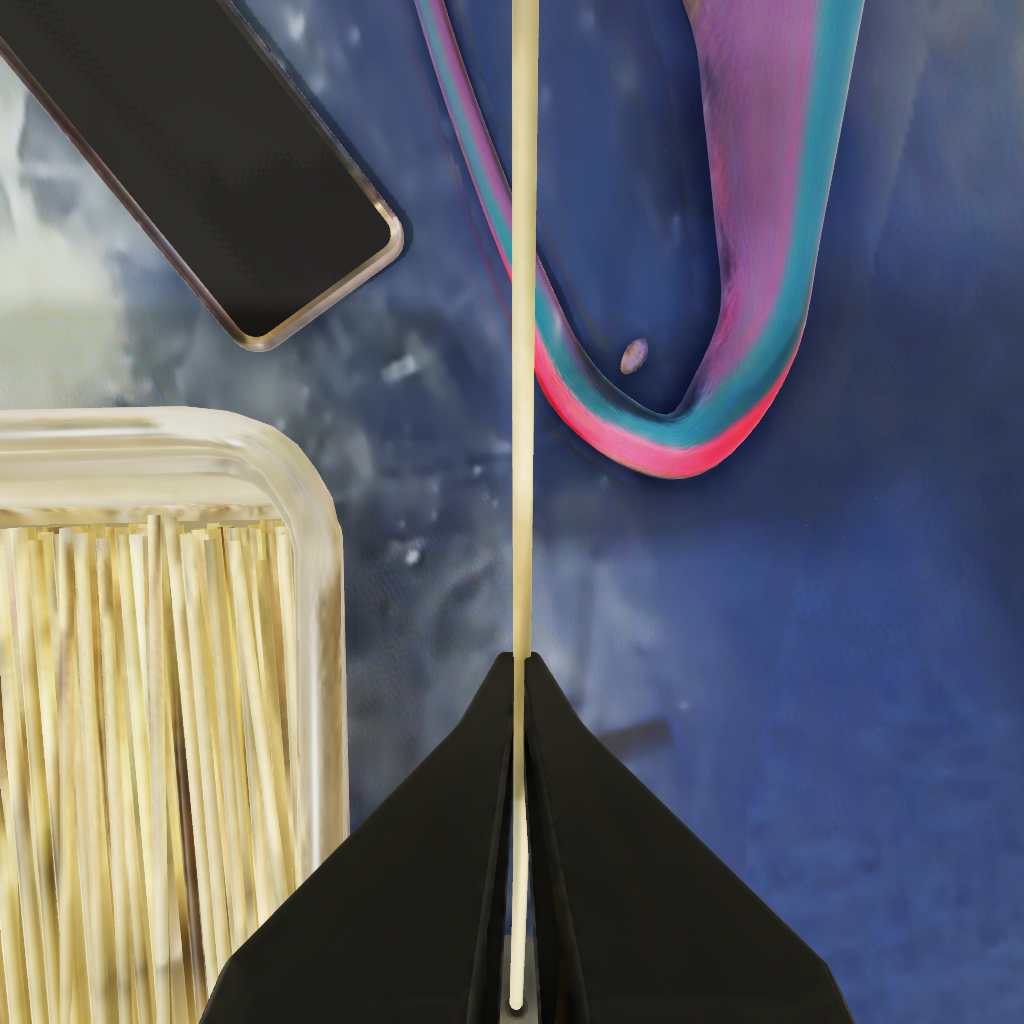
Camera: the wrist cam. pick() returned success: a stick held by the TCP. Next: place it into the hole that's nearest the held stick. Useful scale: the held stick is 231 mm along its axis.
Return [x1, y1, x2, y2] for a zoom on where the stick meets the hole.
[450, 894, 580, 1024]
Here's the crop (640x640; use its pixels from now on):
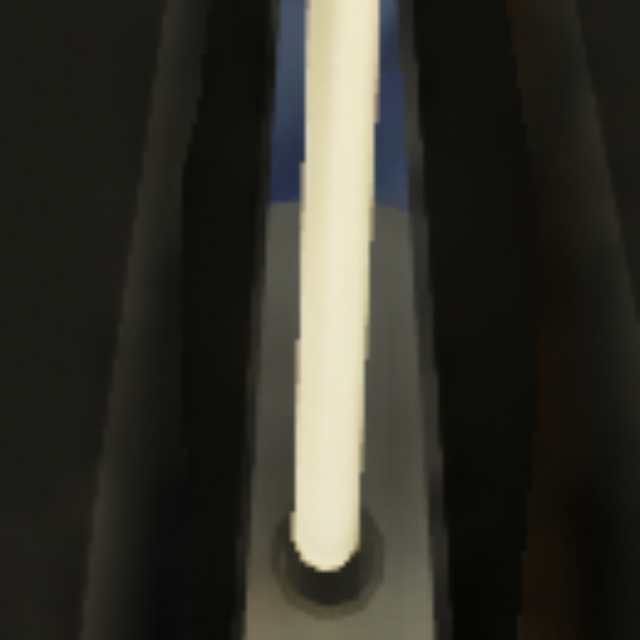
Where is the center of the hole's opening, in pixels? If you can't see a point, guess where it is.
[328, 555]
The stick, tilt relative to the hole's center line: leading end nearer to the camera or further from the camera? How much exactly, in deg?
further, 4°
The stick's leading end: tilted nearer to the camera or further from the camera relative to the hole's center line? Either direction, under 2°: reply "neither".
further
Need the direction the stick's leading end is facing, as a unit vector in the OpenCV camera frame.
[0.00, 0.94, 0.34]
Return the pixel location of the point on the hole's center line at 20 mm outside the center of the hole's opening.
[329, 306]
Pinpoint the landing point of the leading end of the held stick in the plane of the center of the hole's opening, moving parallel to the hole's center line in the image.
[326, 561]
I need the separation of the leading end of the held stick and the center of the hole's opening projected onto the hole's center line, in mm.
2.6 mm
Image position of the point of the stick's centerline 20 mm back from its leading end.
[328, 308]
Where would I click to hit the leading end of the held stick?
[326, 530]
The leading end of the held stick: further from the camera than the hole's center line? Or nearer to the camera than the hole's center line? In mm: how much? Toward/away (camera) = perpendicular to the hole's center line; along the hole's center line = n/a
nearer, 0.3 mm
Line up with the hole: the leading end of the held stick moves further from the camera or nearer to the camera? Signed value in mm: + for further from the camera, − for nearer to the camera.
0.3
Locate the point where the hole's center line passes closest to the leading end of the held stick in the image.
[328, 523]
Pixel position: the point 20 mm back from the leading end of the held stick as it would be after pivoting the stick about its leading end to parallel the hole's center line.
[327, 278]
